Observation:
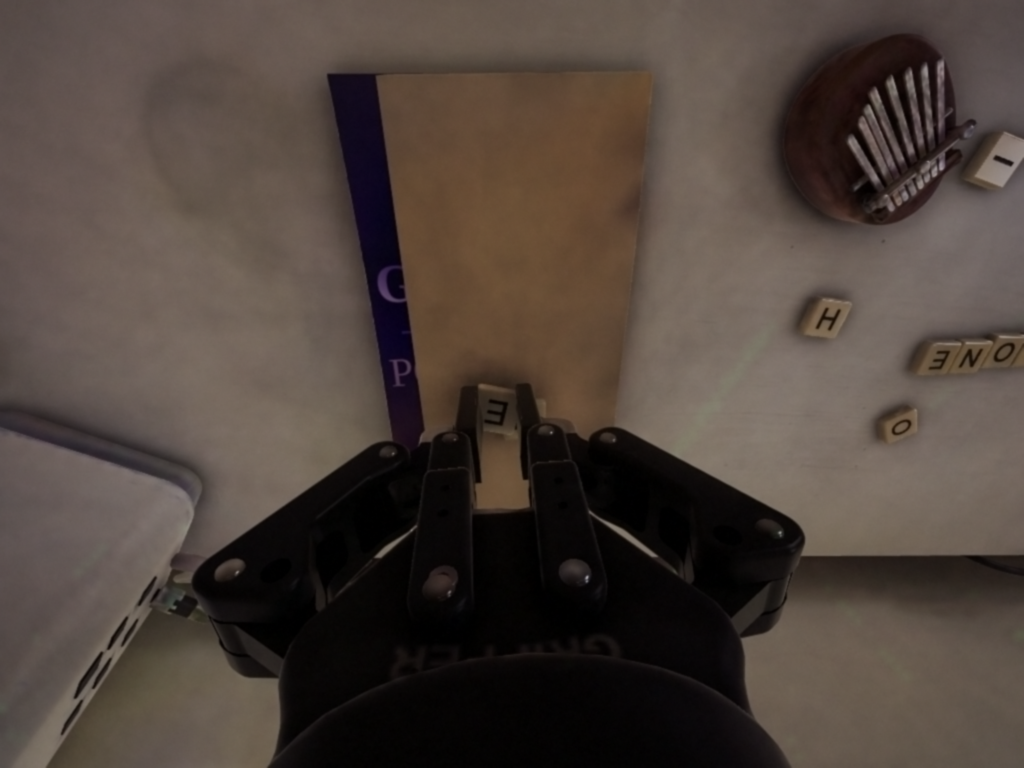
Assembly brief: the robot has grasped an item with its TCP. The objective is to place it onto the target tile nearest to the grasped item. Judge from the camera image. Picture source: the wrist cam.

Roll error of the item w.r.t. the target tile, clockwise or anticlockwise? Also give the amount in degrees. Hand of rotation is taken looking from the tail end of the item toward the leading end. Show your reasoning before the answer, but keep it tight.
Across its leading end, its midline runs from [473, 403] to [517, 411]
Matched to the target tile, that would run from [473, 408] to [518, 406]
So it's rolled about 15° clockwise
Final answer: clockwise, 15°
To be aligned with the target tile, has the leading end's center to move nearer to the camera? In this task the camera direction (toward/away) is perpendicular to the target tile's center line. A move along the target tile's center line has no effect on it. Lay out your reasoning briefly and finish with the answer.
Leading end at [495, 407], target tile at [525, 421]
Gap along the axis ≈ 5.0 mm
Pushed straight on, it lands at [494, 401]
Its miss has a component of 25.7 px nearer to the camera
Scale that way ≈ 1.92 px/mm
Offset = 25.7 / 1.92 = 13.4 mm
Final answer: no
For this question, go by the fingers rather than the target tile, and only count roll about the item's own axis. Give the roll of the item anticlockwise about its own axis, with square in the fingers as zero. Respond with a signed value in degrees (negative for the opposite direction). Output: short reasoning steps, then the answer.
Across its leading end, its midline runs from [473, 403] to [517, 411]
Square in the fingers, that would run from [473, 408] to [518, 405]
So it's rolled about 16° clockwise
Final answer: -16
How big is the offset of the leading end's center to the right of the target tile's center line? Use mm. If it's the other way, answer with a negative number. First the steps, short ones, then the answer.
Leading end at [495, 407], target tile at [525, 421]
Gap along the axis ≈ 5.0 mm
Pushed straight on, it lands at [494, 401]
Its miss has a component of 25.9 px to the left
Scale that way ≈ 2.26 px/mm
Offset = 25.9 / 2.26 = 11.5 mm
Final answer: -11.5
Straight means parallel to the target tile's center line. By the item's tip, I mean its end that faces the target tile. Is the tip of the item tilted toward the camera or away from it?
away
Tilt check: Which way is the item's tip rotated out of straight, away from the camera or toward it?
The tip is rotated 6° away from the camera.
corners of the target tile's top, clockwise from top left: [502, 404], [546, 401], [545, 438], [504, 441]
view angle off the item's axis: 26°
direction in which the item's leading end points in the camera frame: [-0.06, -0.38, 0.92]
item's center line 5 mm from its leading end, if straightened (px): [496, 413]
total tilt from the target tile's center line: 6°
